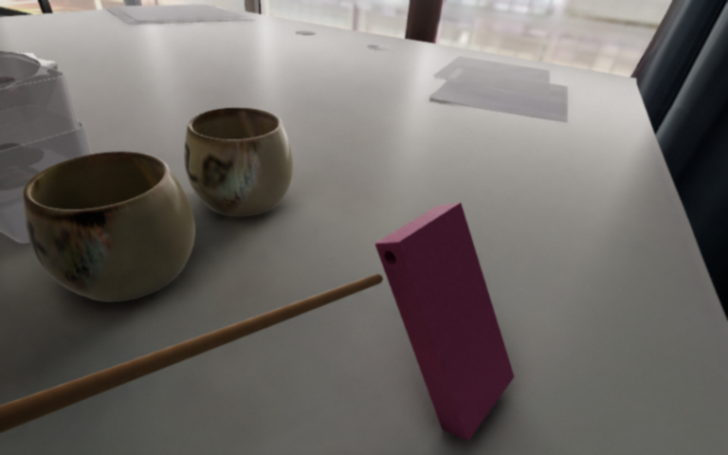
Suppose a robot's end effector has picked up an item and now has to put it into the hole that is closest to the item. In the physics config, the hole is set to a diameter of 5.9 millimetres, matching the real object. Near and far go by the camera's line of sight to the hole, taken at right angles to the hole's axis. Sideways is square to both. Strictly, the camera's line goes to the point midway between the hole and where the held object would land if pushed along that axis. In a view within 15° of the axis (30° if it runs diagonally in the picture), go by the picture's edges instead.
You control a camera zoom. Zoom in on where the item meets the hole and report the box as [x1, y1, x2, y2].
[300, 210, 430, 340]
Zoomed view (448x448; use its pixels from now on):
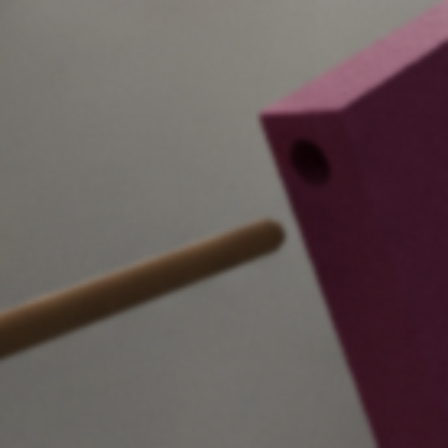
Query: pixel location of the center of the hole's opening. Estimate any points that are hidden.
(310, 163)
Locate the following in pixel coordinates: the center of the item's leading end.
(281, 230)
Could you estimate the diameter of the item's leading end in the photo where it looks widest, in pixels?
35 px
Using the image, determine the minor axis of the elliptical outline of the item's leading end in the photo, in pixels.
17 px
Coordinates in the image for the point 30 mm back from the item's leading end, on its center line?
(34, 323)
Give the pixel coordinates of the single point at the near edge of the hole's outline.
(324, 153)
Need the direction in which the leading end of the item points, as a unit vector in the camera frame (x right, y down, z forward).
[0.84, -0.24, 0.49]
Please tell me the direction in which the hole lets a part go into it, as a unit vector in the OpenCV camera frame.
[0.69, -0.38, 0.61]
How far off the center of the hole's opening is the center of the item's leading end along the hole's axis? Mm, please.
6.7 mm
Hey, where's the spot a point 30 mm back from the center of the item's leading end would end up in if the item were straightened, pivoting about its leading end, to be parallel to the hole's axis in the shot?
(74, 375)
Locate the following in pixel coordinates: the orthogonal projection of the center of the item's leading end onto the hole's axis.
(270, 189)
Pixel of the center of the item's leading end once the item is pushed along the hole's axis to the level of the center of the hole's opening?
(320, 203)
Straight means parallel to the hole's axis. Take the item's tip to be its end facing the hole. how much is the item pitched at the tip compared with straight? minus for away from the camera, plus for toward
+6°
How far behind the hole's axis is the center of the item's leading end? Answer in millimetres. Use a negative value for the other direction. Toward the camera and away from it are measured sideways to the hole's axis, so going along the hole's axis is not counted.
2.5
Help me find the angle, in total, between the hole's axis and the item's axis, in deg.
14°
